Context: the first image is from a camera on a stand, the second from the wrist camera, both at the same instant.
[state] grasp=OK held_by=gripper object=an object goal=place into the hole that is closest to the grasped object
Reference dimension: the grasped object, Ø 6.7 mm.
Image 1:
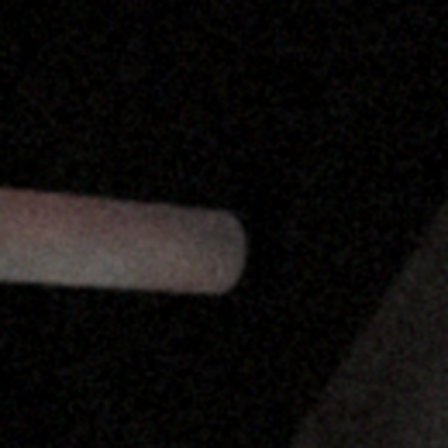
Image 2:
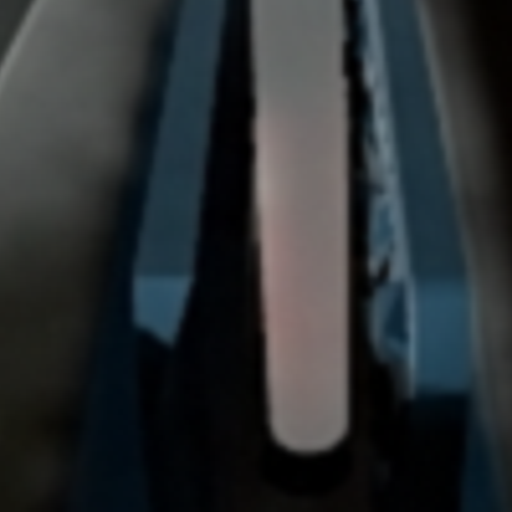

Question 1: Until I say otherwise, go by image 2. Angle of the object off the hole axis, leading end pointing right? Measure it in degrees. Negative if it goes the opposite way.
0
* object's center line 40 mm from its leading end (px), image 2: x=298, y=42
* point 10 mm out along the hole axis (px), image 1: x=152, y=232
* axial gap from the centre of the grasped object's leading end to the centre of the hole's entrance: 2.3 mm
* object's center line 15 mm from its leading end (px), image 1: x=64, y=239
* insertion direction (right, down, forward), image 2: [0.01, 0.87, 0.50]
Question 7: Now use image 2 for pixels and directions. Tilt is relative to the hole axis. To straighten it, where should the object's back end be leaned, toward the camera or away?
It should be leaned away from the camera.
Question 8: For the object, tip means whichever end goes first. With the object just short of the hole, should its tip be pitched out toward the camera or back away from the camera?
Out toward the camera
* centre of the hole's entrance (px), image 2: x=305, y=462
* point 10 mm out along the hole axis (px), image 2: x=304, y=378
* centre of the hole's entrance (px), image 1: x=258, y=233
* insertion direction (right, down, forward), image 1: [0.73, 0.02, 0.68]
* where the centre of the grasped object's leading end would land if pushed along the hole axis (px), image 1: x=247, y=252
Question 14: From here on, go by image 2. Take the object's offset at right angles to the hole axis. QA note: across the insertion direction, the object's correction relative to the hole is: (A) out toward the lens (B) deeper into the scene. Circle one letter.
A
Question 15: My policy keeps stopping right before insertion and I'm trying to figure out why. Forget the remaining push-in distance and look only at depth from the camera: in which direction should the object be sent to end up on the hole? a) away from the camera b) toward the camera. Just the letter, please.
b
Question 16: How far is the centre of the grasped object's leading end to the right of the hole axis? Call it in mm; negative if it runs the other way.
+0.4
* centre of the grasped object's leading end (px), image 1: x=224, y=252
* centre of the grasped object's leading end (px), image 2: x=309, y=427
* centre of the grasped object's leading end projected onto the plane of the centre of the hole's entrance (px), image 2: x=309, y=445
